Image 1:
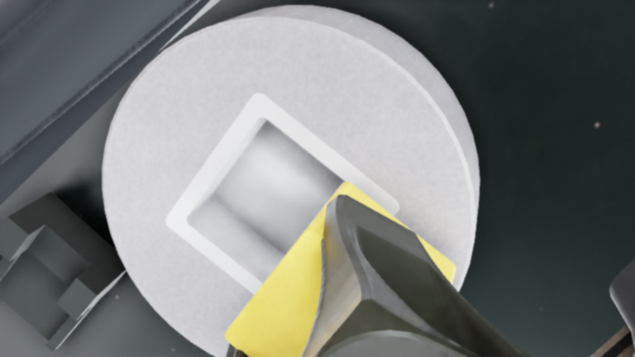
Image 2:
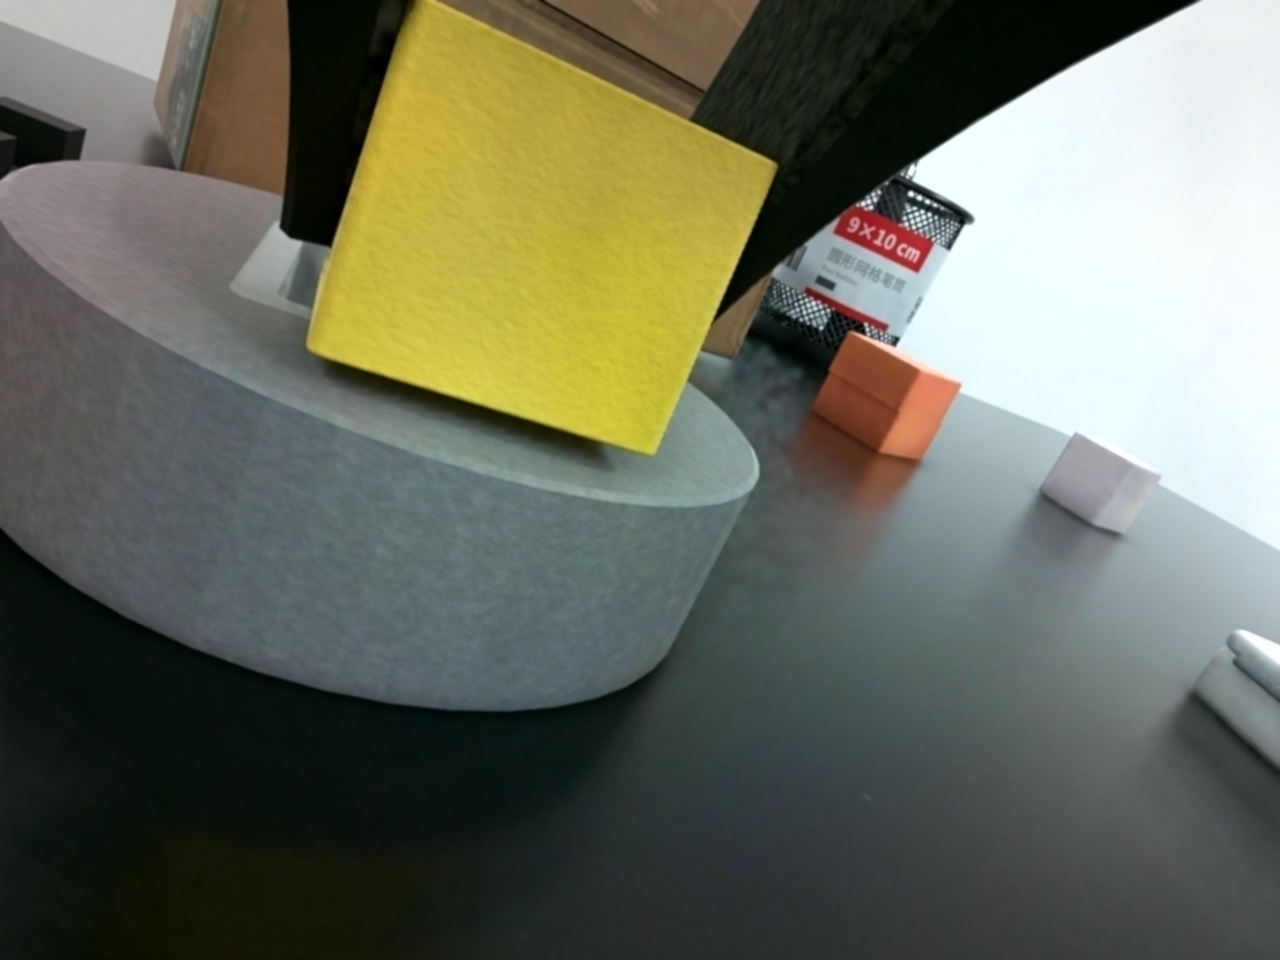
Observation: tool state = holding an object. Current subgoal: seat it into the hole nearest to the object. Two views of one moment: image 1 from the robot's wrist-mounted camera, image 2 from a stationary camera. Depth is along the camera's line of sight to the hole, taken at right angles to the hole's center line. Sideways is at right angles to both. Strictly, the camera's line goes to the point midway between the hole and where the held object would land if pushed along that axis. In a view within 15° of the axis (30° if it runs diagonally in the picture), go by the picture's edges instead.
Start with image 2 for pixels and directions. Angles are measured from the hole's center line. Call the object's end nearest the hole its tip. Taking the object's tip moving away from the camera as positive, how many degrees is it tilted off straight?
-2°
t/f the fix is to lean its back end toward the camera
true
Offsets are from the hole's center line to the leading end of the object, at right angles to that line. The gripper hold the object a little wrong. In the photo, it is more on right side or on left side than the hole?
Right side
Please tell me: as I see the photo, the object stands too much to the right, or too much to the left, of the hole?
Too much to the right
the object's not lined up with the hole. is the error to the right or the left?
to the right
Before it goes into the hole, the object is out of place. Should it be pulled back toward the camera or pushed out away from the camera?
Pushed out
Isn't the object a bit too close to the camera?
Yes
